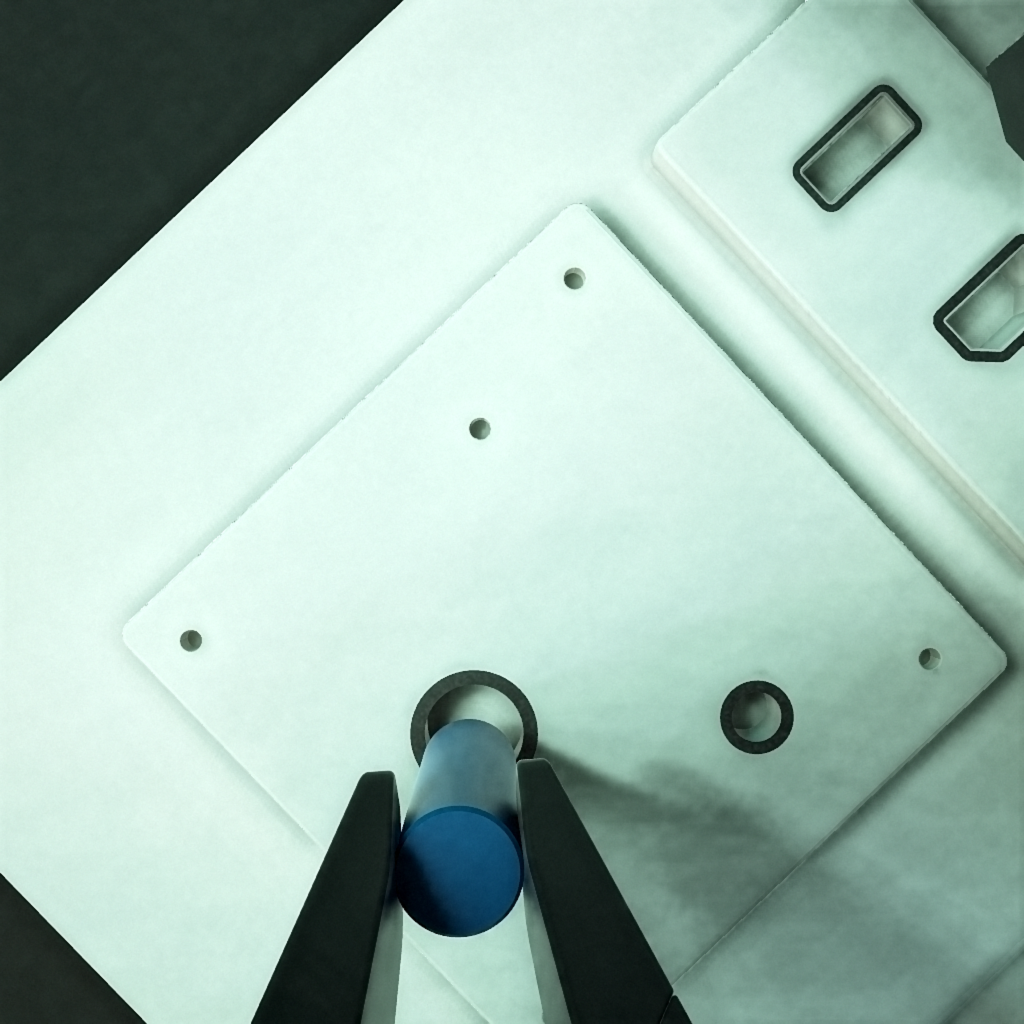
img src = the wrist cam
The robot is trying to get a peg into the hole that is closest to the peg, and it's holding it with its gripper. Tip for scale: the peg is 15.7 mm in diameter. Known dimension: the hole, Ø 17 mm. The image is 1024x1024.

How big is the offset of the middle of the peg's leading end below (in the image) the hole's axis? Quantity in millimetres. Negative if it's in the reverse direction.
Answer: +4.1
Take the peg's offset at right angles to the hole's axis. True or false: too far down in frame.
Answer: True
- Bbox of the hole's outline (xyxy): [424, 684, 522, 782]
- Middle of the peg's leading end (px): (469, 765)
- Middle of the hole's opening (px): (474, 733)
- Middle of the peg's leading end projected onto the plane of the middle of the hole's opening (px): (470, 757)
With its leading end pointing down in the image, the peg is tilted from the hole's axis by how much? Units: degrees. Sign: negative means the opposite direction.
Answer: +1
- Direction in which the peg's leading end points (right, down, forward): [-0.02, -0.01, 1.00]
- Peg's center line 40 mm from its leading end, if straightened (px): (460, 849)
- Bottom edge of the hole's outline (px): (474, 783)
